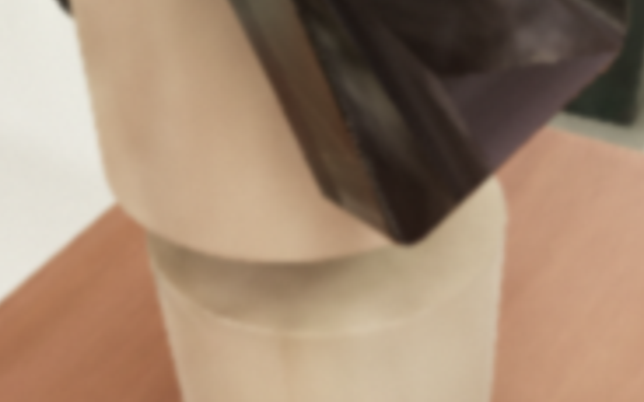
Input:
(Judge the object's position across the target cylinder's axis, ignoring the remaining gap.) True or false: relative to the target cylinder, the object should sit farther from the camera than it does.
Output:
False
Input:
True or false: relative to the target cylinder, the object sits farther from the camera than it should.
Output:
True
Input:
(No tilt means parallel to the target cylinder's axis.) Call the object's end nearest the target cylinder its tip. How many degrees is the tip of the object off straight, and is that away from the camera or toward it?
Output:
2°, toward the camera
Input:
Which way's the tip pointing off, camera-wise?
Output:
Toward the camera.
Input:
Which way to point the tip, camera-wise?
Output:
Away from the camera.
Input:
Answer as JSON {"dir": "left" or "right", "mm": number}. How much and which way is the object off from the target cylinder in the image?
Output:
{"dir": "left", "mm": 2.1}
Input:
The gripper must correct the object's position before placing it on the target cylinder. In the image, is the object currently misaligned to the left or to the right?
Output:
To the left
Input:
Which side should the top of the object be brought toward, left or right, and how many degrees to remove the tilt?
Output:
Left, 3°
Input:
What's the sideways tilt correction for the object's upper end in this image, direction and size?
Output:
Left, 3°
